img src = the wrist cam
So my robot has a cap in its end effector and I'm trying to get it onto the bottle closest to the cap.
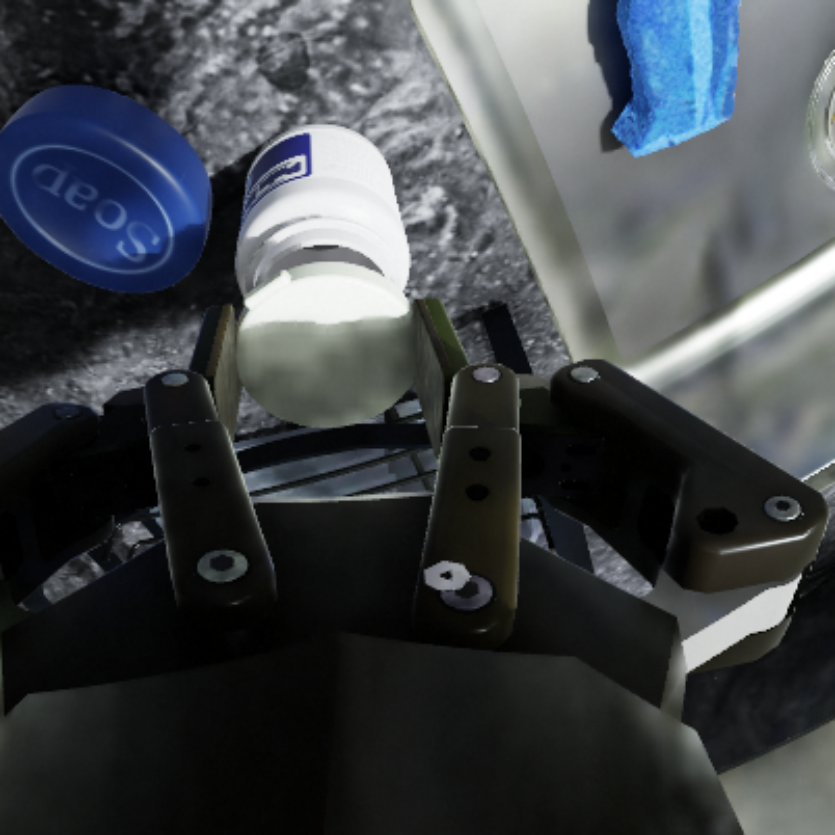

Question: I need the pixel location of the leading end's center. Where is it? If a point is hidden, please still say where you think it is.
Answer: (327,340)

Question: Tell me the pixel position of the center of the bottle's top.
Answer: (324,300)

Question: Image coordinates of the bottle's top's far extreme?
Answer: (327,355)

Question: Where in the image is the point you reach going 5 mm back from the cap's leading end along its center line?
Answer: (327,352)

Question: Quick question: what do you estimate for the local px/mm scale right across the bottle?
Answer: 3.9

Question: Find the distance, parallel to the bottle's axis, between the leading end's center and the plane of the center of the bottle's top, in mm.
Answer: 19.0 mm

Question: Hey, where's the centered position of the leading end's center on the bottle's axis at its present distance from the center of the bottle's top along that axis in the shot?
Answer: (326,345)

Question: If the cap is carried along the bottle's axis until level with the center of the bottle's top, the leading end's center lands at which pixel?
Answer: (324,294)

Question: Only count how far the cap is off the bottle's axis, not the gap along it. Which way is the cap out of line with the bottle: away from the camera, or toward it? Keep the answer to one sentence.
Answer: It is out of line toward the camera.

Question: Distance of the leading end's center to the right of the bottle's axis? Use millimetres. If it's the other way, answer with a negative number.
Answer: 0.2

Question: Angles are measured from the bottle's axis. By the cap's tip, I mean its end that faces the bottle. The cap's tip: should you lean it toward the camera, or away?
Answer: toward
